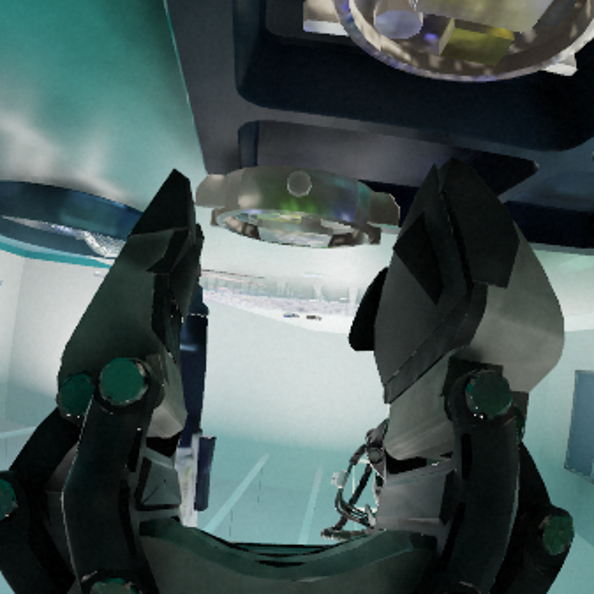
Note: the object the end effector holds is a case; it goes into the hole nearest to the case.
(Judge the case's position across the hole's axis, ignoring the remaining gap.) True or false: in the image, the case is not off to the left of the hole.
False

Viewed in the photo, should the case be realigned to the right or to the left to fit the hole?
Right

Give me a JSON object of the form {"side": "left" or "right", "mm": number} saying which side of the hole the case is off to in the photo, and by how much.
{"side": "left", "mm": 16}

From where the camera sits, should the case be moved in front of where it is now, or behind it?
behind
